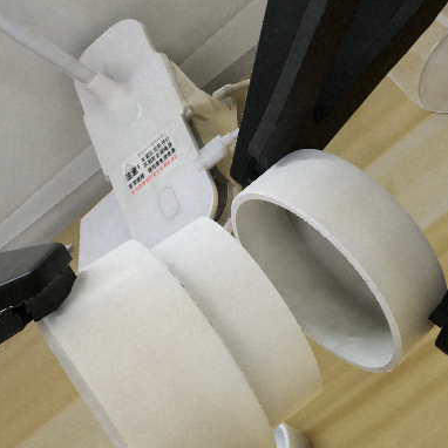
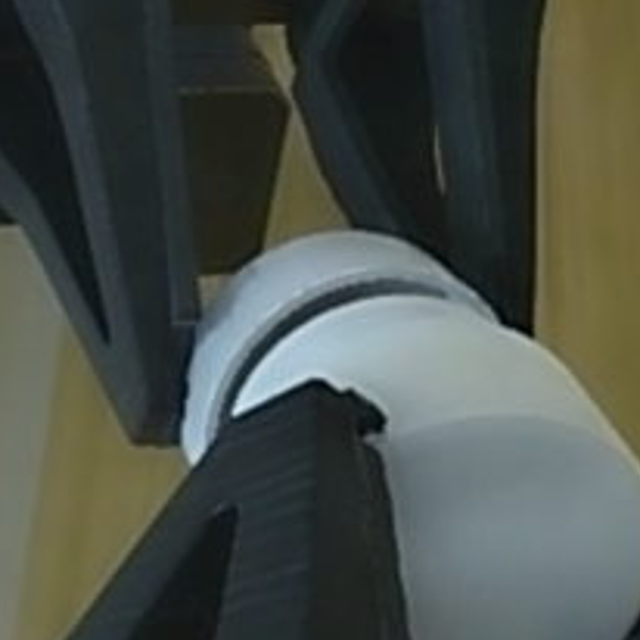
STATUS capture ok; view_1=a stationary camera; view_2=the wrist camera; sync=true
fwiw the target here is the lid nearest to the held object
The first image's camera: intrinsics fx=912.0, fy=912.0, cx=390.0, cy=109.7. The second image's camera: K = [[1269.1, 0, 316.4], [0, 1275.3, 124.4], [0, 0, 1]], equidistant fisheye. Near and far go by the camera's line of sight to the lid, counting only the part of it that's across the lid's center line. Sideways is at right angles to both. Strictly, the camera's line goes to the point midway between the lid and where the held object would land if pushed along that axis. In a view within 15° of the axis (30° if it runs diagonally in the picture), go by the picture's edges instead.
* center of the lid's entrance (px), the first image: [311, 285]
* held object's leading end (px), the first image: [257, 305]
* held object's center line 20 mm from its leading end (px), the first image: [128, 398]
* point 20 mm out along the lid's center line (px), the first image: [207, 384]
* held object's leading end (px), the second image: [384, 437]
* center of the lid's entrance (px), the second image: [365, 424]
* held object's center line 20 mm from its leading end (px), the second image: [446, 570]
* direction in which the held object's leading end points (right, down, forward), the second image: [-0.20, -0.31, 0.93]
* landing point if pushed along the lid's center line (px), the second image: [348, 396]
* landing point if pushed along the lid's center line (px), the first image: [301, 264]

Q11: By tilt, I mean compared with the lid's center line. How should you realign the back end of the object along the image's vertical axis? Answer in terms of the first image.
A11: Tilt it down

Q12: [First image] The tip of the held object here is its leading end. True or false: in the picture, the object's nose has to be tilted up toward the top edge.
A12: True

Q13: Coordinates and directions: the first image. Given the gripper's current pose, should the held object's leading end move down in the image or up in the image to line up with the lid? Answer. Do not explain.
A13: down

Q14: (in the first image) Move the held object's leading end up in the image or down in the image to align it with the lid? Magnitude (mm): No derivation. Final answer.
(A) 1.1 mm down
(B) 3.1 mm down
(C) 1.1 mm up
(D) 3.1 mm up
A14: B

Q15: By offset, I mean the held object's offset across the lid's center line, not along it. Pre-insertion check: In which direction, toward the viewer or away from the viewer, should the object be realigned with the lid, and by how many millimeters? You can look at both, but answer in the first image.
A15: Away from the viewer, 2.6 mm

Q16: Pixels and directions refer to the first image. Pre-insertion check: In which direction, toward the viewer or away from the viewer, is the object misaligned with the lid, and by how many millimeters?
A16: Toward the viewer, 2.6 mm

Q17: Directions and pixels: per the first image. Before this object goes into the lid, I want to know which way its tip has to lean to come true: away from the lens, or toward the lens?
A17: Away from the lens

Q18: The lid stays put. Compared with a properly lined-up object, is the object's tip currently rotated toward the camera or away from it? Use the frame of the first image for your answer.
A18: The tip is rotated 6° toward the camera.

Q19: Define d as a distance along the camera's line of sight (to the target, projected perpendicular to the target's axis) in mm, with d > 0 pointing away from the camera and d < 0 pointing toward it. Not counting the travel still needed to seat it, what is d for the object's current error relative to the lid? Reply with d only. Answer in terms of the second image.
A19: -4.0
